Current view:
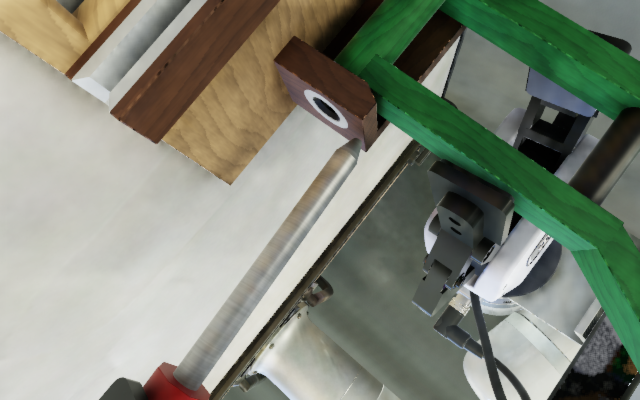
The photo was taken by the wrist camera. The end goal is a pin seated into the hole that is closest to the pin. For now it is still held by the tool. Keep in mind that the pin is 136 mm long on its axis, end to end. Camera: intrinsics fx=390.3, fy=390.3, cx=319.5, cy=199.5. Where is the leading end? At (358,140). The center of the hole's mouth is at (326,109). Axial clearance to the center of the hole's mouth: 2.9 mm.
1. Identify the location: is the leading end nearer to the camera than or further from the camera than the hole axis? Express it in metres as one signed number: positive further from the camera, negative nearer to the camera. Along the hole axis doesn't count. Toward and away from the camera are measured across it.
-0.006
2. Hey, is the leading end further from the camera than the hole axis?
No
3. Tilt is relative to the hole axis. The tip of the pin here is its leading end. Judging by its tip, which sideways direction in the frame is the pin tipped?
Left
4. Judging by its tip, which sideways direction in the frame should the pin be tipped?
Right
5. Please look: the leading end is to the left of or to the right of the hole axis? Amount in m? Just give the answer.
Right, 0.016 m
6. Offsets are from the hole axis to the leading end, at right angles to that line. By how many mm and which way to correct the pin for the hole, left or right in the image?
16 mm left
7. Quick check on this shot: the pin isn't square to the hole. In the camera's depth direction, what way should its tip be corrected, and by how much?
Toward the camera, 11°
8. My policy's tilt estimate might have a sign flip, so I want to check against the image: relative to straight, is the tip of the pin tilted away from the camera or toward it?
The tip is tilted away from the camera.
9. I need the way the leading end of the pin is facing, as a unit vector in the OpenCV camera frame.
[0.56, -0.79, 0.24]
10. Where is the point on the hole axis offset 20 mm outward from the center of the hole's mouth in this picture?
(292,149)
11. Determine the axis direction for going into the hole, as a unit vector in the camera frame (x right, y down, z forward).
[0.63, -0.77, 0.07]
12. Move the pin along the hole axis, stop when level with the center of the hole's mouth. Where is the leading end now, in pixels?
(363,134)
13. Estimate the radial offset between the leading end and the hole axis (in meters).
0.017 m
